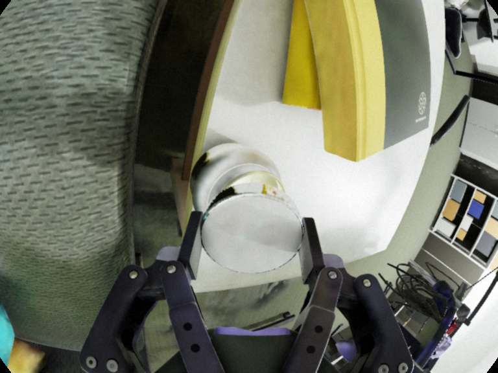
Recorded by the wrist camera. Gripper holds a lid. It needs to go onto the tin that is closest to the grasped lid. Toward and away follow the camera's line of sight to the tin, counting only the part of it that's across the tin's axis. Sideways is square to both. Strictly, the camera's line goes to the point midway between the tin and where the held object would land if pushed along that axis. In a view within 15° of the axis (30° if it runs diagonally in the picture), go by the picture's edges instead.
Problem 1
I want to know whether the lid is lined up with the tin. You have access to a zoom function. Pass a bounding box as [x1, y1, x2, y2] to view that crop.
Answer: [130, 140, 330, 340]
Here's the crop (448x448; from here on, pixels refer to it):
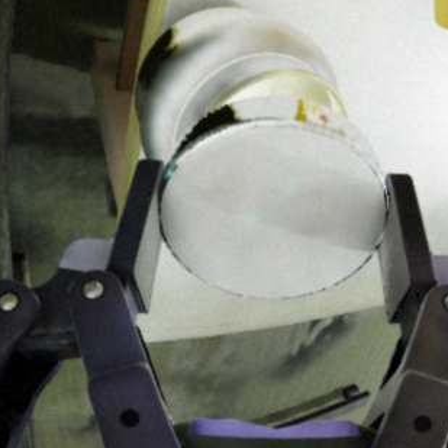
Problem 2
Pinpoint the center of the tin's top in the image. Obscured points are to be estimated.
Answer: (275,156)
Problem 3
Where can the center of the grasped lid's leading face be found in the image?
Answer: (273,194)
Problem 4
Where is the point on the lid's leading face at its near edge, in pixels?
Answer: (213,109)
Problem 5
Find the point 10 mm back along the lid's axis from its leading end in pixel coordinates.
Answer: (273,216)
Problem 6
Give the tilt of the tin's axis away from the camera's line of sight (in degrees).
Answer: 39
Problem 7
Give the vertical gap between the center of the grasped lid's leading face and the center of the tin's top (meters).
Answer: 0.0194
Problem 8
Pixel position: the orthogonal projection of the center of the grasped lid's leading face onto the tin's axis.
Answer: (302,188)
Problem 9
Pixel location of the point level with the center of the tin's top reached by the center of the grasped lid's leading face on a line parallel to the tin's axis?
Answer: (248,161)
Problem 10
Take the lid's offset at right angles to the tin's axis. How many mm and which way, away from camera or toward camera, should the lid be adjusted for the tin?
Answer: 5.4 mm away from the camera.
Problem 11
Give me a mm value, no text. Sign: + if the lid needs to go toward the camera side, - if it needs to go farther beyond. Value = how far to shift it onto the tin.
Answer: -5.4
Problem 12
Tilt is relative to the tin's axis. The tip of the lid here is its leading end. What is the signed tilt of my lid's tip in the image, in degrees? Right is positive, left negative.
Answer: 21°
